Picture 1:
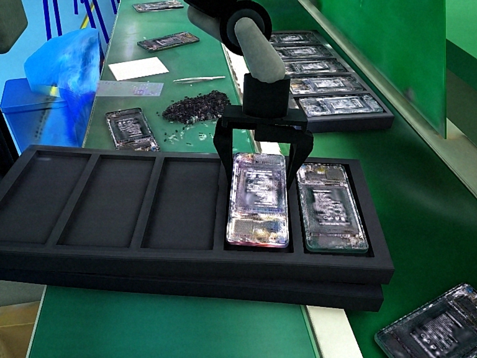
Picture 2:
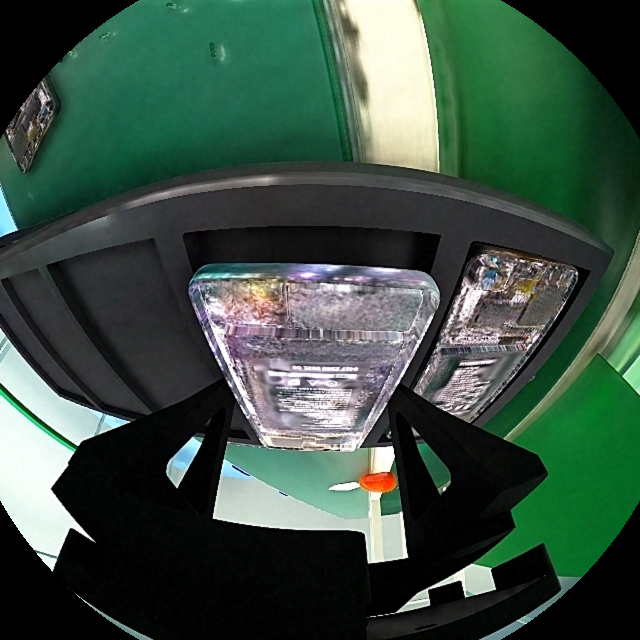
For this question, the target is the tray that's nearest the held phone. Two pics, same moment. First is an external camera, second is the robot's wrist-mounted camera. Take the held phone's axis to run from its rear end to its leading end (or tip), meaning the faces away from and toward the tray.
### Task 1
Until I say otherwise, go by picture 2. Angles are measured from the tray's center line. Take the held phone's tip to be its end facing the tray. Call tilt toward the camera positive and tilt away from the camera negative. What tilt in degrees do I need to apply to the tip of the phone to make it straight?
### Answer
-3°
